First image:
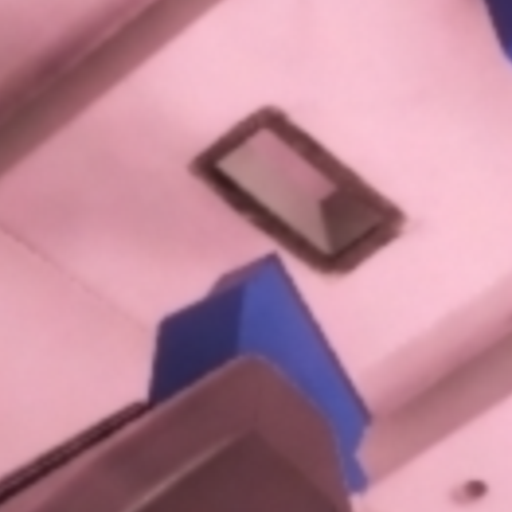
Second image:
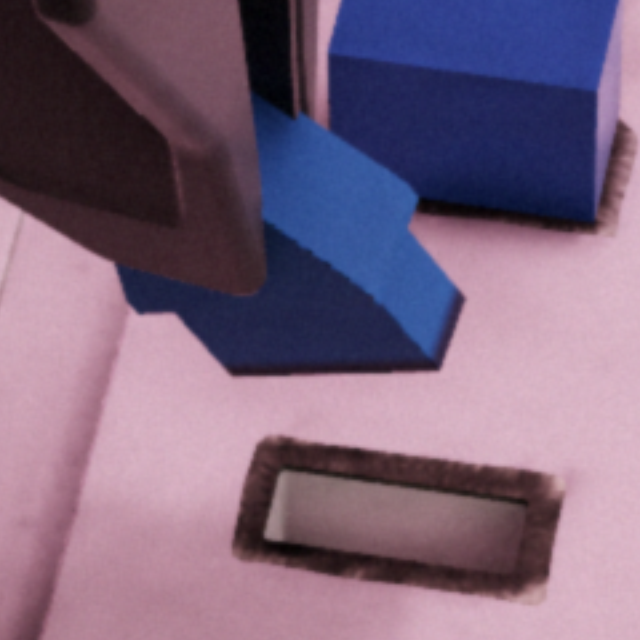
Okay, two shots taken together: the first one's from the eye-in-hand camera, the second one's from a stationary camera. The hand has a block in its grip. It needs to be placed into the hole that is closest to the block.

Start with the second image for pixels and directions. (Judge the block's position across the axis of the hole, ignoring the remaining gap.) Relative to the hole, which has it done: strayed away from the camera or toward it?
toward
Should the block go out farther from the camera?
Yes
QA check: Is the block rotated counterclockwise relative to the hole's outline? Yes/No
No
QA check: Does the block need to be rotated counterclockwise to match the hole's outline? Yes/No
Yes
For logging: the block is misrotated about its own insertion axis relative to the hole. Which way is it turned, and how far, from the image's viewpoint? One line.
clockwise 9 degrees
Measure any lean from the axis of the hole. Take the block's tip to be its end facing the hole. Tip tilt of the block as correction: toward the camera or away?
As correction, the tip should be tilted 2° away from the camera.
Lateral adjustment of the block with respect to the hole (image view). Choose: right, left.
Right
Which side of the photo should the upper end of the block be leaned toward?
The right.
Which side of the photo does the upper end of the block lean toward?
The left.
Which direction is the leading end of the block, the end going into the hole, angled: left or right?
right
